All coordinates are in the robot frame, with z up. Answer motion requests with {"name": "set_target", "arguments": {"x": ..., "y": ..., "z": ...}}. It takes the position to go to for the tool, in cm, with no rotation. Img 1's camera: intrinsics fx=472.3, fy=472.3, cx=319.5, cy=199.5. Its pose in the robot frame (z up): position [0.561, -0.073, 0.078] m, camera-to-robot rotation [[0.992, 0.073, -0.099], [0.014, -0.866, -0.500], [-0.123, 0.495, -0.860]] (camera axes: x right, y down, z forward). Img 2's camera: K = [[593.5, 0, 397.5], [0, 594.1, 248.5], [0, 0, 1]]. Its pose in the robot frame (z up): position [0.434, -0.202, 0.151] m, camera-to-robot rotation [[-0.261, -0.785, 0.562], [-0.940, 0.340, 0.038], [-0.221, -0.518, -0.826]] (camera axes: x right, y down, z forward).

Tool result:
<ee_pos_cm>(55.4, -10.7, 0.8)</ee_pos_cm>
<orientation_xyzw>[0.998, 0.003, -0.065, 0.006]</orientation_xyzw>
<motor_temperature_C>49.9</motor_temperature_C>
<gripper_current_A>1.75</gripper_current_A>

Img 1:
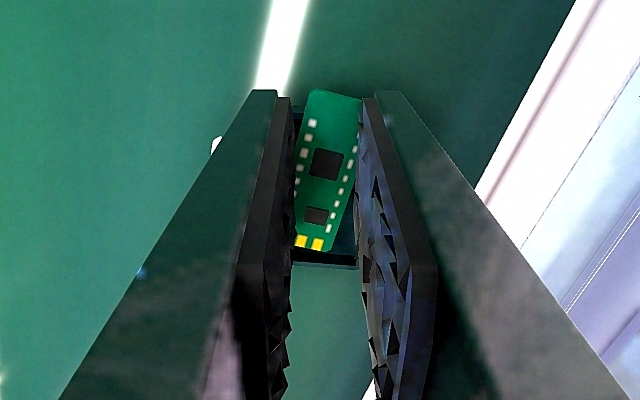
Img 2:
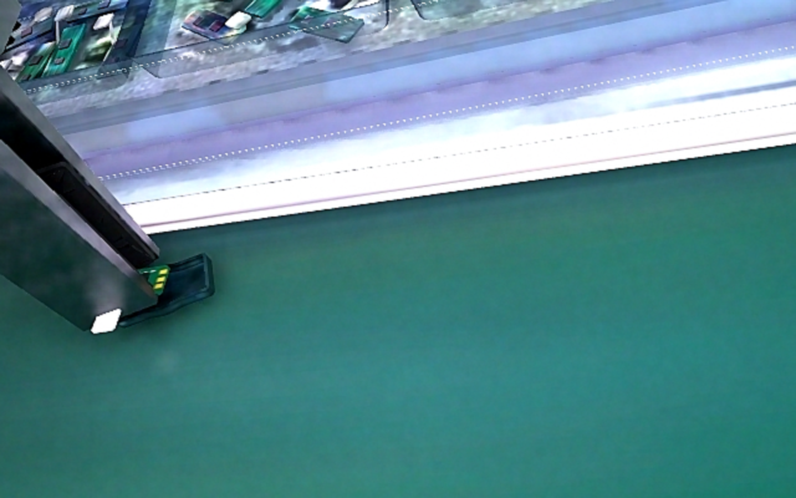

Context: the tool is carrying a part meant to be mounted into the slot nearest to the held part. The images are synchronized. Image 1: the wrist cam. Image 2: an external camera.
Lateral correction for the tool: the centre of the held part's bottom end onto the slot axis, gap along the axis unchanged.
{"name": "set_target", "arguments": {"x": 55.4, "y": -11.5, "z": 0.8}}
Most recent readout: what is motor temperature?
49.9 C
